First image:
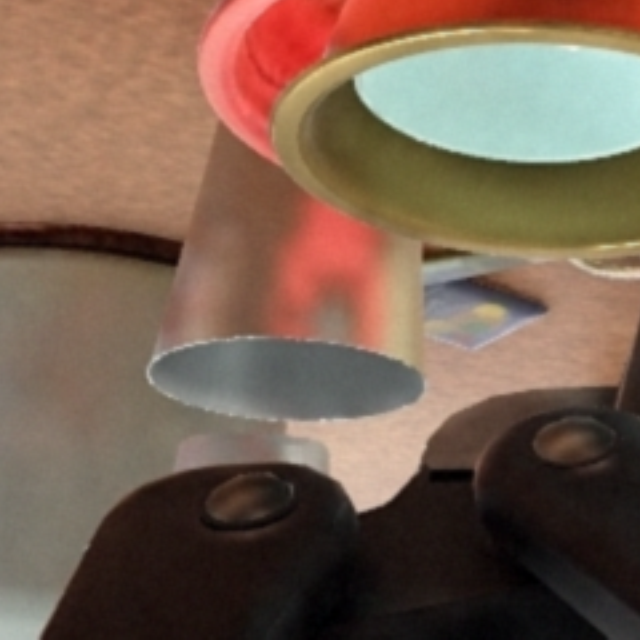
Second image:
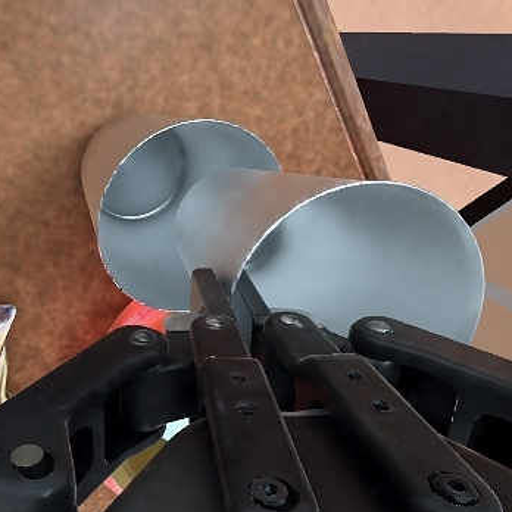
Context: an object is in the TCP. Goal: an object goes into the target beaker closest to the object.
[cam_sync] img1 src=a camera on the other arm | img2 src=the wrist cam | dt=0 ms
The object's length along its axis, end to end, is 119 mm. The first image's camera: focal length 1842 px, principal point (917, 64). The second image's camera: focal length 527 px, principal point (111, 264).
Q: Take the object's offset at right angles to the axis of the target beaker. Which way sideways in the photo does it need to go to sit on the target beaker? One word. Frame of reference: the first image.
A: right
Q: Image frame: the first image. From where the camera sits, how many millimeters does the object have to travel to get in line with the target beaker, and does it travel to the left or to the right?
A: 10.2 mm, to the right
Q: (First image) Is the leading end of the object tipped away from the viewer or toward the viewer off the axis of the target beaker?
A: toward
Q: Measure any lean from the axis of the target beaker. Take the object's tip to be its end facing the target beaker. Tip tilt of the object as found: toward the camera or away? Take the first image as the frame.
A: As found, the tip is tilted 9° toward the camera.
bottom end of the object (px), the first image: (256, 440)
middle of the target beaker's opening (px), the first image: (289, 382)
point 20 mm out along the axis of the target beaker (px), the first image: (284, 428)
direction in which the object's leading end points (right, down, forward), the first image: [0.00, -0.95, 0.32]
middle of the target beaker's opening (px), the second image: (195, 222)
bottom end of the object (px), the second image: (228, 224)
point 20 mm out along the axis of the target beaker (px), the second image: (209, 235)
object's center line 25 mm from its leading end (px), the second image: (245, 237)
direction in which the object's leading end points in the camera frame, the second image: [-0.11, -0.30, 0.95]
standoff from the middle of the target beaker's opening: 0.0256 m
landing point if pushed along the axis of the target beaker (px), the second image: (208, 209)
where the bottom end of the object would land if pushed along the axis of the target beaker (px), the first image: (264, 380)
